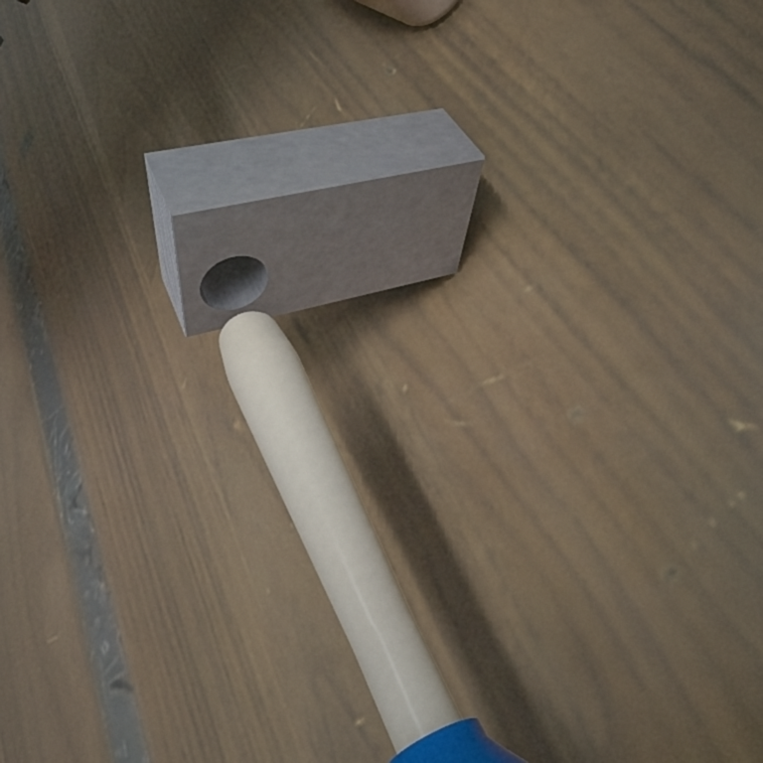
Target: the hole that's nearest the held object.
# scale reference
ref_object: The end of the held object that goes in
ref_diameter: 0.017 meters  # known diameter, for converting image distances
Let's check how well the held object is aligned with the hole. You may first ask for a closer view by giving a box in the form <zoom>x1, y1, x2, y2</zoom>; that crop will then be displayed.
<zoom>0, 160, 430, 590</zoom>
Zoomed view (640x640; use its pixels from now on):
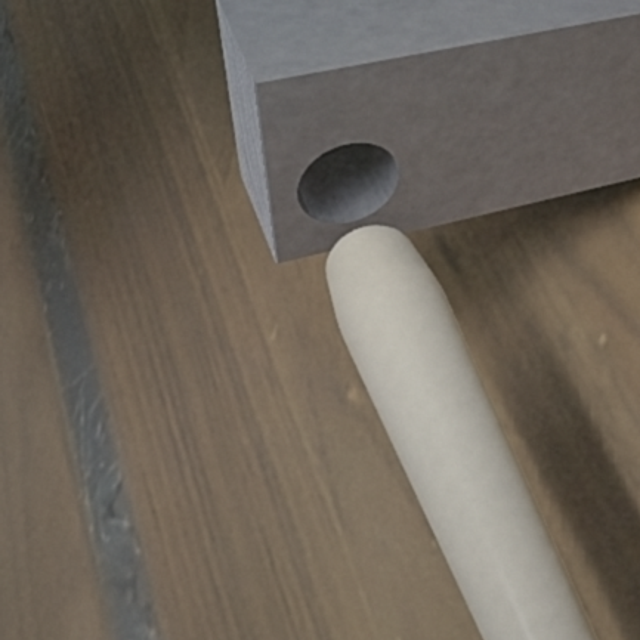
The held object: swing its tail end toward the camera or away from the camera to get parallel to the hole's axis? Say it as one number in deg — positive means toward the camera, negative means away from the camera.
-1
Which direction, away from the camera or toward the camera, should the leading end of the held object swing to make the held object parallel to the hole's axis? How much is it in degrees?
1 degree toward
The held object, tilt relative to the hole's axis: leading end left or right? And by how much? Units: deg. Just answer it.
1 degree right
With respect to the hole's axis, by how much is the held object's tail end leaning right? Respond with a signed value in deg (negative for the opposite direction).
-1
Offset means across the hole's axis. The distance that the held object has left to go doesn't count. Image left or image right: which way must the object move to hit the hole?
Image right
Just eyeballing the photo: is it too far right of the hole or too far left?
It's too far left.
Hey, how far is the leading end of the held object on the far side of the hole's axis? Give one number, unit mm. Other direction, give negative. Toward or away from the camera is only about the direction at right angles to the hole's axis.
-2.7
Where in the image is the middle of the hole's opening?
[349, 184]
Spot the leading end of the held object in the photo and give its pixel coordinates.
[364, 249]
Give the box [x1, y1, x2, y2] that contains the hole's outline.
[297, 143, 399, 223]
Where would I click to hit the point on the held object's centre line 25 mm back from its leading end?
[414, 362]
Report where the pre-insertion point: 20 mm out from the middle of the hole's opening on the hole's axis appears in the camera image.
[387, 264]
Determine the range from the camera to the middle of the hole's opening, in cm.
20.3 cm
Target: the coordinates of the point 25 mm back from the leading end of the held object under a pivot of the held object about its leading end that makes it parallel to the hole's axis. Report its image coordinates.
[417, 363]
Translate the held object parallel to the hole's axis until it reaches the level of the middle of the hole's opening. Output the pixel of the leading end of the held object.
[331, 179]
